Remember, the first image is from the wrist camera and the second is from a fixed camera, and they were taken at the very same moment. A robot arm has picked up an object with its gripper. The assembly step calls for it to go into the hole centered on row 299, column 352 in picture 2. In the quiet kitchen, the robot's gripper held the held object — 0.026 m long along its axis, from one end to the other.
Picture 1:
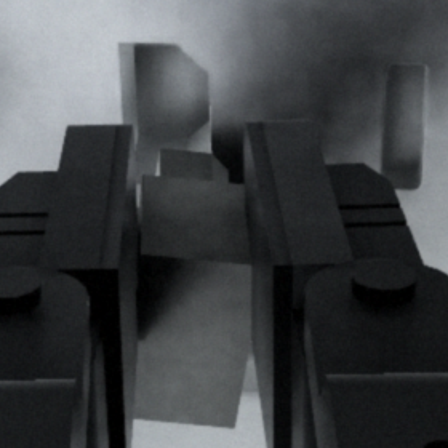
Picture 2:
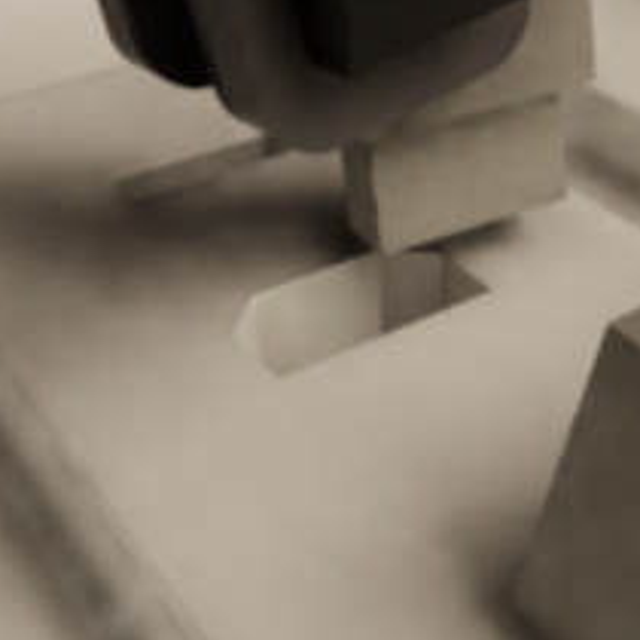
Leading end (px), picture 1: (185,212)
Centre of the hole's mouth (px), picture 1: (166,116)
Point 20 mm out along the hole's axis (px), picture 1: (146,211)
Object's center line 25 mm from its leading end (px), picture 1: (189,339)
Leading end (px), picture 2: (453,208)
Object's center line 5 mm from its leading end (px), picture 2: (447,150)
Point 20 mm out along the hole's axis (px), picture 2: (343,54)
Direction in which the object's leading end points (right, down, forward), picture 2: [0.10, 0.96, 0.26]
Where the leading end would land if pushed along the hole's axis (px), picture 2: (454,241)
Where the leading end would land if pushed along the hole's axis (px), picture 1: (188,198)
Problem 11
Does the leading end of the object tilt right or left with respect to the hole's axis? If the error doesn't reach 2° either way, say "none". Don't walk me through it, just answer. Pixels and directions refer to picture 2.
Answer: Right
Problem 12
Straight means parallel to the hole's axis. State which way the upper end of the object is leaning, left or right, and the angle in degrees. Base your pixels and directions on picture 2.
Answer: Left, 5 degrees
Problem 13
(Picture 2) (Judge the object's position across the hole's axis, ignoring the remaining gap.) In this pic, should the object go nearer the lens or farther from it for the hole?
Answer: Nearer
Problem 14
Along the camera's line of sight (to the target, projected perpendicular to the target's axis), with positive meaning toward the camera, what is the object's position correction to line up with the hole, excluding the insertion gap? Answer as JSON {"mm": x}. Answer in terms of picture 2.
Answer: {"mm": 8.1}
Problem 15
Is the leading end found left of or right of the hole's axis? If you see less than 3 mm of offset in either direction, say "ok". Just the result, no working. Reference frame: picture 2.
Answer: Right
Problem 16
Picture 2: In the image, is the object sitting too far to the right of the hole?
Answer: Yes
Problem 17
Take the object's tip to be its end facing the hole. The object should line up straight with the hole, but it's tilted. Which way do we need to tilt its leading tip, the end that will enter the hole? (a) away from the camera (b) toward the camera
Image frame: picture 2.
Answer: a
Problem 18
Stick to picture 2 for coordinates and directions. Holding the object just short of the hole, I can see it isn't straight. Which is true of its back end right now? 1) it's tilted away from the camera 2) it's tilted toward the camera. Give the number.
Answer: 1
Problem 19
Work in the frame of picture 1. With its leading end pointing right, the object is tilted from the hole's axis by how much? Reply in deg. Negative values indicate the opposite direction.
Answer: -6
